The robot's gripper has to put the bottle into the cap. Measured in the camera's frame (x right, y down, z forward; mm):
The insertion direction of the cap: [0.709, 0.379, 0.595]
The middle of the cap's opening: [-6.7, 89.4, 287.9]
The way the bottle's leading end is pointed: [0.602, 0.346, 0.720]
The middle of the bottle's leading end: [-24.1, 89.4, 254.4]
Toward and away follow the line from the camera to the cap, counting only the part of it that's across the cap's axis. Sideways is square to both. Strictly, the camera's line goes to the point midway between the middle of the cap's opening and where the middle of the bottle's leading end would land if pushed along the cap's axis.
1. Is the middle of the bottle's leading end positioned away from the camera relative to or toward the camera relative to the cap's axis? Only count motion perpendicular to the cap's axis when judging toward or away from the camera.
Toward
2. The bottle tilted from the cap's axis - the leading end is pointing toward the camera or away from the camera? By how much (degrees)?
Away, 9°
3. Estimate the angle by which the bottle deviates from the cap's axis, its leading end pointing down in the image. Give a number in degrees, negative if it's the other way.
-3
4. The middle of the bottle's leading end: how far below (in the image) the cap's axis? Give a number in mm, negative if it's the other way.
15
